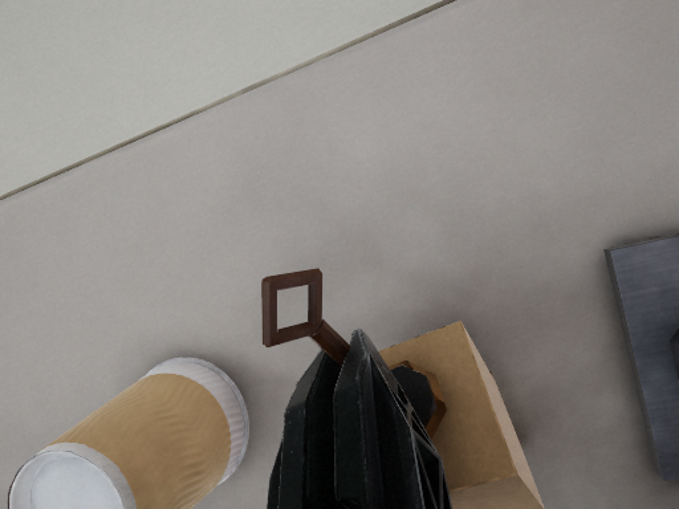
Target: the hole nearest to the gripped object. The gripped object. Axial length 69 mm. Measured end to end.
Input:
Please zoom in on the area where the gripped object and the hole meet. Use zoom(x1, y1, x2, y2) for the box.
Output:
zoom(200, 169, 540, 509)
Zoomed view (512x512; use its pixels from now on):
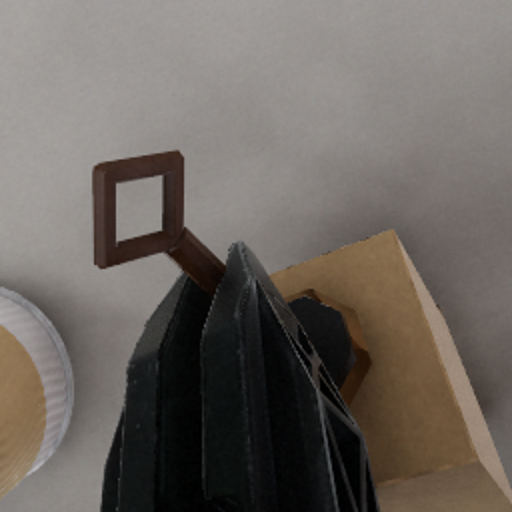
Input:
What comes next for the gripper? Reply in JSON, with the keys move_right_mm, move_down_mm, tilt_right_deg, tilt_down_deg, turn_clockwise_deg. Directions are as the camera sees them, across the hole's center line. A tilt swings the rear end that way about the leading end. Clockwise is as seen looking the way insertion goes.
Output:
{"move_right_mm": -1.4, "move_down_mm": -1.7, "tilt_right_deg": 5, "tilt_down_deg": 6, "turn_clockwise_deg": 0}
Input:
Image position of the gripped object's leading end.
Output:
(299, 357)
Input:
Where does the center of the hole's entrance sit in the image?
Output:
(299, 357)
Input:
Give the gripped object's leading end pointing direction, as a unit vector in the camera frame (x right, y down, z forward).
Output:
[0.52, 0.62, 0.59]
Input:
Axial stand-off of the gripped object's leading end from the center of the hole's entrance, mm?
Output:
4 mm
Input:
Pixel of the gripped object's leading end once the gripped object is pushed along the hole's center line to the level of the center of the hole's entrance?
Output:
(306, 364)
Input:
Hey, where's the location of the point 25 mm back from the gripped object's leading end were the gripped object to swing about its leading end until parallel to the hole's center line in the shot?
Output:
(251, 312)
